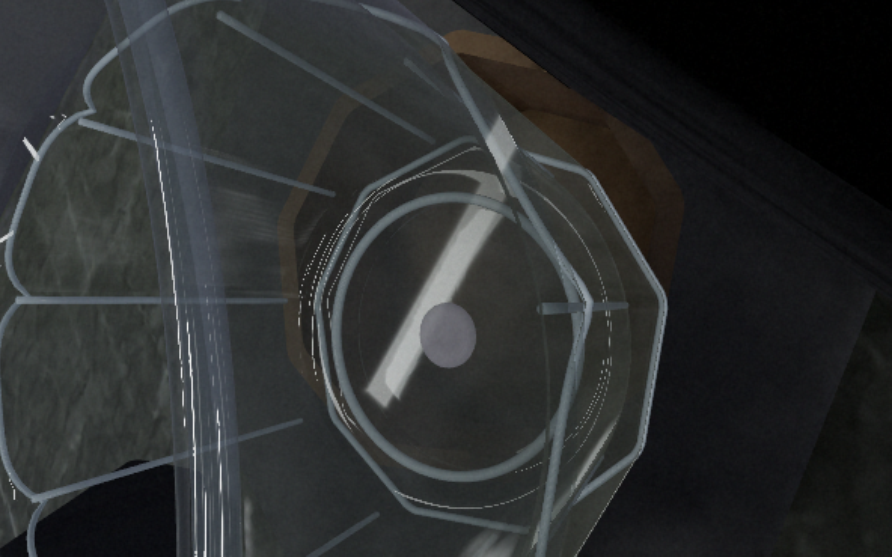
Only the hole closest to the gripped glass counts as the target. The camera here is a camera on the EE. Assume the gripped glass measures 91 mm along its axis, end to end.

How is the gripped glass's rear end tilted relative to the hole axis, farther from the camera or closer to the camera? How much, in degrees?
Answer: farther, 1°

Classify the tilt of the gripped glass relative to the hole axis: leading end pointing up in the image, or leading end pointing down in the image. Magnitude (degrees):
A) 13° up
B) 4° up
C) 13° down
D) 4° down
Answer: B

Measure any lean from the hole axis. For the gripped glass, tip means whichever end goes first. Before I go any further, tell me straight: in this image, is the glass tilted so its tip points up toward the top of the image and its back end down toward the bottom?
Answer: Yes

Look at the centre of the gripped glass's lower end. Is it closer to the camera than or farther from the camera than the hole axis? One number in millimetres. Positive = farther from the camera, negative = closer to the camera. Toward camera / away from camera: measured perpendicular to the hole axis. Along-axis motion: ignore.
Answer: -9.4

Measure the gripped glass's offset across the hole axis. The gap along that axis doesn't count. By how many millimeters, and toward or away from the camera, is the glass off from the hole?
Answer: 9.4 mm toward the camera.

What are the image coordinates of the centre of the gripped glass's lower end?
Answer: [471, 332]

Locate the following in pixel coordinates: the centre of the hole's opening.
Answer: [449, 250]

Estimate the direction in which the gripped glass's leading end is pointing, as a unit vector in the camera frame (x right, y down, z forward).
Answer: [0.49, 0.03, 0.87]

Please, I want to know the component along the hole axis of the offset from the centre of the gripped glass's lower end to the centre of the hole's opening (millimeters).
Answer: 6.2 mm

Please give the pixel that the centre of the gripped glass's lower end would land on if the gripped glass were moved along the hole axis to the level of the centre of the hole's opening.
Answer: [487, 332]

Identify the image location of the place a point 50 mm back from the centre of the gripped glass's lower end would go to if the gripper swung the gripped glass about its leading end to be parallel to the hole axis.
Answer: [251, 326]
